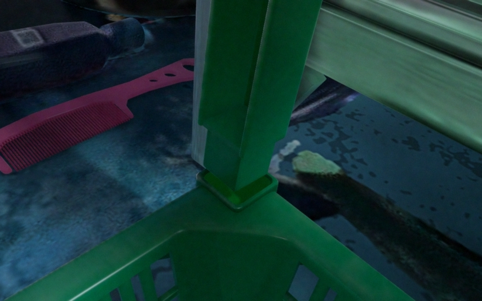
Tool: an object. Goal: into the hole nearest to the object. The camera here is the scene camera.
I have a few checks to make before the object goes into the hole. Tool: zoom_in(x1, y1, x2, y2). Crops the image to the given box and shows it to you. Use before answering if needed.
zoom_in(110, 0, 410, 300)
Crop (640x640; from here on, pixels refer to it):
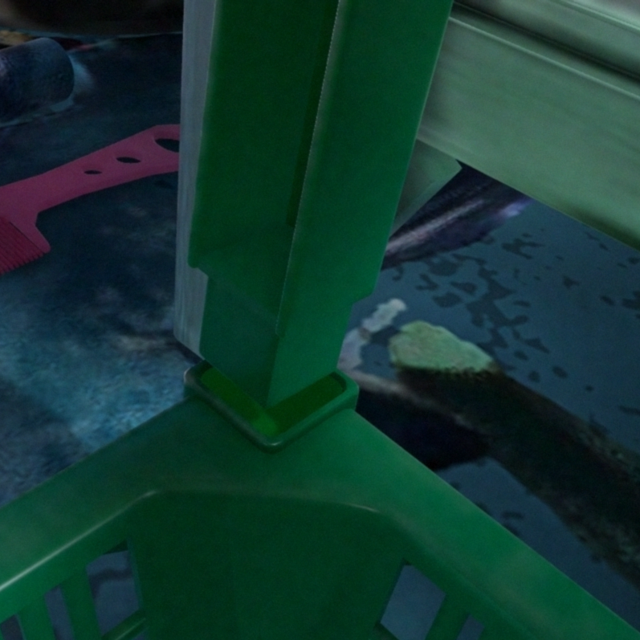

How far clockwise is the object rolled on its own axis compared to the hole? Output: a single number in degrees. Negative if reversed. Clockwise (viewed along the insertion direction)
+1

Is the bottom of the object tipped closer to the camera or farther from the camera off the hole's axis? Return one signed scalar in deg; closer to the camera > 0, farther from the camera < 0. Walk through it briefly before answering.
If it were straight, the object would be seen about 47° from end-on
It's seen about 49° from end-on
Its upper end leans 49 - 47 = 2° farther from the camera, so its bottom points closer to the camera
So: +2

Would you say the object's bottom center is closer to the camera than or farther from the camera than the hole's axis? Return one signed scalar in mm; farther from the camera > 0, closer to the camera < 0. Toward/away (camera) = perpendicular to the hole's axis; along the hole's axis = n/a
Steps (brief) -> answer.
Bottom at x=266, y=363, hole at x=272, y=379
Gap along the axis ≈ 1.5 mm
Pushed straight in, it lands at x=266, y=370
Its miss has a component of 7.9 px farther from the camera
Scale that way ≈ 4.28 px/mm
Offset = 7.9 / 4.28 = 1.8 mm
So: +1.8

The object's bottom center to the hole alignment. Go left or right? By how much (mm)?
1.3 mm right

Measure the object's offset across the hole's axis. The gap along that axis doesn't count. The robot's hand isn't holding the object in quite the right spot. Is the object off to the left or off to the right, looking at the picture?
It's off to the left.

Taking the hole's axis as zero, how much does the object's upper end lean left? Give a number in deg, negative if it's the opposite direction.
-3

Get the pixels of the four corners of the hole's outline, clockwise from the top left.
x=193, y=373, x=273, y=327, x=351, y=385, x=271, y=438

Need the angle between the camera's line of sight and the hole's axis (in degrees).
46

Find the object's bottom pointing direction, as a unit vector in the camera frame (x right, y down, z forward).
[-0.15, 0.77, 0.61]

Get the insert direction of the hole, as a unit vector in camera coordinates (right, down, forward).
[-0.10, 0.76, 0.65]
